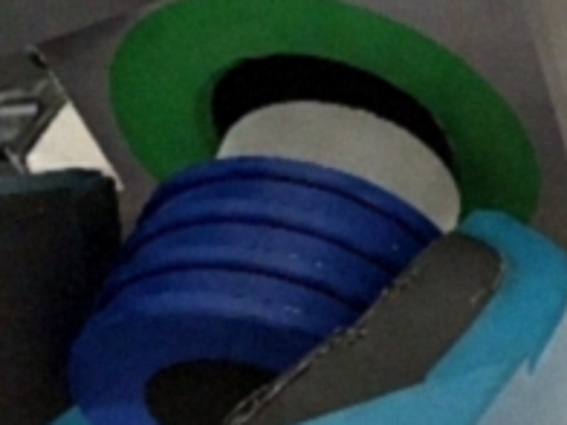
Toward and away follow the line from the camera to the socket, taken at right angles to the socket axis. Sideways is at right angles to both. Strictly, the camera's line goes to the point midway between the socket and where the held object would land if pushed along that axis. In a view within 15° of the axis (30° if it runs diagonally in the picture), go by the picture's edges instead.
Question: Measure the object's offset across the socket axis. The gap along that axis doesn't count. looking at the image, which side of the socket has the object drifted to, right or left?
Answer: right
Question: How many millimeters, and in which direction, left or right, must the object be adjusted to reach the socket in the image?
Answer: 3.5 mm, left
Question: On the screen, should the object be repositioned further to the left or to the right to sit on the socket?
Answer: It should be repositioned further to the left.
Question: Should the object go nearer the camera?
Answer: Yes
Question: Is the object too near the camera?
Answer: No
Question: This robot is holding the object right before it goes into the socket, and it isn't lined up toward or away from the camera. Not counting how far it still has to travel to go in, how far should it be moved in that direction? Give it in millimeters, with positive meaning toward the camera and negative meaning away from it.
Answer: +1.6 mm
